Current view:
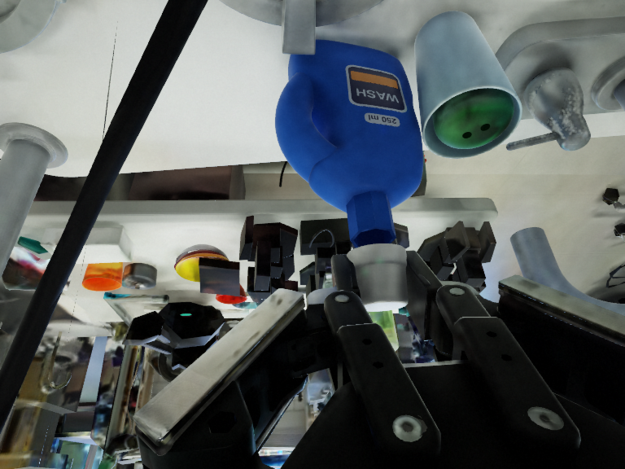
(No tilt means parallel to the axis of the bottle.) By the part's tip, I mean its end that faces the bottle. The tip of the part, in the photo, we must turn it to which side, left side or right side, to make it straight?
left
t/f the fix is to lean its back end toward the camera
true
